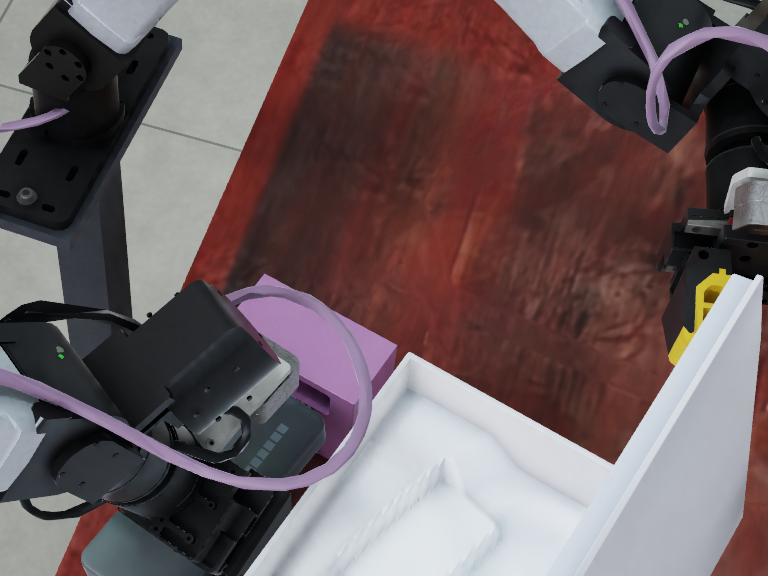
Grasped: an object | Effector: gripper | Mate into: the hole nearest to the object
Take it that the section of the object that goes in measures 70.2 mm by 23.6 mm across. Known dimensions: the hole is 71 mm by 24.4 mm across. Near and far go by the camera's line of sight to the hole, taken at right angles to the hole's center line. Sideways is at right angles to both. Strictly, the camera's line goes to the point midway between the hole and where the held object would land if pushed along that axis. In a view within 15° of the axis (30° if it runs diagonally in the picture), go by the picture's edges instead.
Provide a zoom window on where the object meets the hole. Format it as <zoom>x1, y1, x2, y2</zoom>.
<zoom>60, 186, 450, 576</zoom>
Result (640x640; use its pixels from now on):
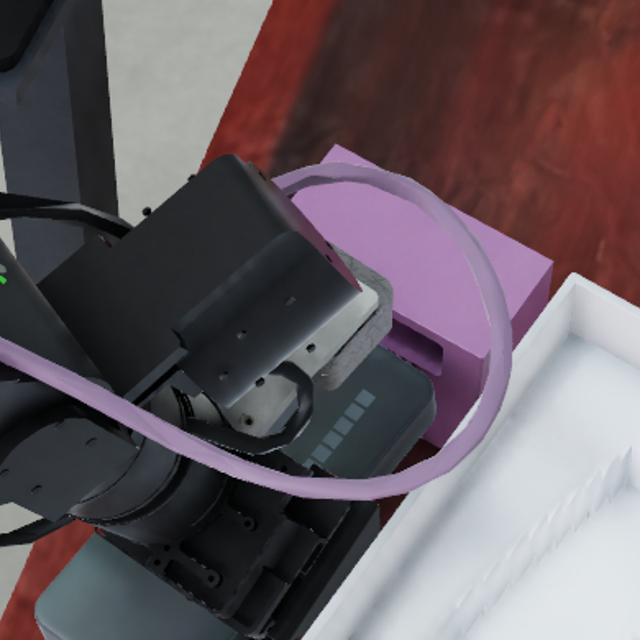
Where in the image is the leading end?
(373, 349)
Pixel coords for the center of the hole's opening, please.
(365, 319)
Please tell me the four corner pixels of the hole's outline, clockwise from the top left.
(290, 261), (443, 346), (440, 378), (290, 294)
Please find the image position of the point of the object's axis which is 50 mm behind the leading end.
(293, 443)
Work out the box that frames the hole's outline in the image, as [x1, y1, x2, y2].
[290, 261, 443, 378]
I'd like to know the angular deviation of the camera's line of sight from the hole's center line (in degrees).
63°
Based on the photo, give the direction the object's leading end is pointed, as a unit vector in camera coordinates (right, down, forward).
[0.59, -0.71, 0.39]
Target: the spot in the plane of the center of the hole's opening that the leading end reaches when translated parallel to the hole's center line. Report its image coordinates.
(383, 336)
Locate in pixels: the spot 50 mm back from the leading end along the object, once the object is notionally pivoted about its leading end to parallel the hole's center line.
(303, 442)
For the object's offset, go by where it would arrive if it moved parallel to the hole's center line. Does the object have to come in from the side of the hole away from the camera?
Yes
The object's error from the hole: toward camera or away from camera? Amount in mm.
Away from camera, 2 mm.
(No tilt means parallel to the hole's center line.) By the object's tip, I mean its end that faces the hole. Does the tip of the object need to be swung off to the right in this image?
No.
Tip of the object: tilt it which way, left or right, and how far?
3° to the left
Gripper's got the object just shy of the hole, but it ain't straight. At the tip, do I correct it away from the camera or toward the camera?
Away
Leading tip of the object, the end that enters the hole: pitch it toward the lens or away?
Away
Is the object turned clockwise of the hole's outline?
No.
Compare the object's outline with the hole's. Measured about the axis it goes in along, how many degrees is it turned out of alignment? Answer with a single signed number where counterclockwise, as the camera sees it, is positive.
+3 degrees
